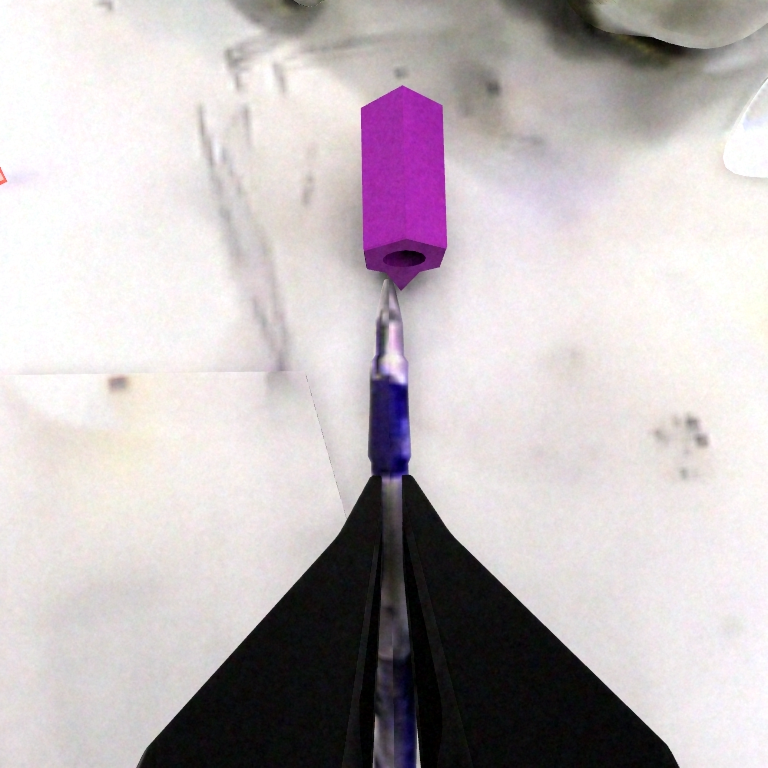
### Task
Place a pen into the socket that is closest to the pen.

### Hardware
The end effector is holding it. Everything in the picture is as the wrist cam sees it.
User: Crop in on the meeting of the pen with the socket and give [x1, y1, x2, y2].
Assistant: [280, 250, 460, 430]
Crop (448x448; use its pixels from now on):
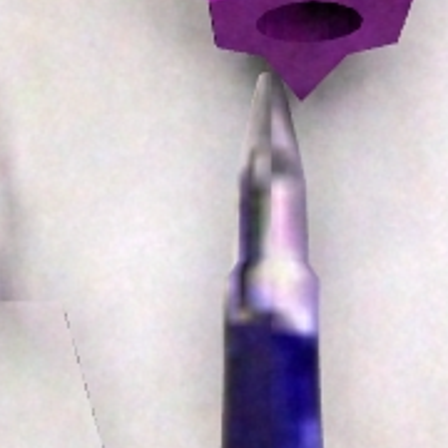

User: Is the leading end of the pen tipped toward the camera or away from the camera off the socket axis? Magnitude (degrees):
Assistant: Away, 1 degree

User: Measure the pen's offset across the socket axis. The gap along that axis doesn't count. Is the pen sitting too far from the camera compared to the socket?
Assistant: Yes

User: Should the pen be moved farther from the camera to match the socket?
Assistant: No

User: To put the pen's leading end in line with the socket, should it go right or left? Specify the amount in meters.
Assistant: Right, 0.0051 m

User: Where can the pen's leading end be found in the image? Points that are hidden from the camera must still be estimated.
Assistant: [269, 75]

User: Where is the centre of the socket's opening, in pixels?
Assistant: [309, 24]

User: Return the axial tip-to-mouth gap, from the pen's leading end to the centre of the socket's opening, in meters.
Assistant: 0.0058 m

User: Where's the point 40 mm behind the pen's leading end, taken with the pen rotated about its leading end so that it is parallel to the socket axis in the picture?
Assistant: [276, 390]

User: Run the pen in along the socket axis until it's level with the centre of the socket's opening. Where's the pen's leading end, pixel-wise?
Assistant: [268, 31]

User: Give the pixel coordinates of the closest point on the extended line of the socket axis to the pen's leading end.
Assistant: [310, 69]
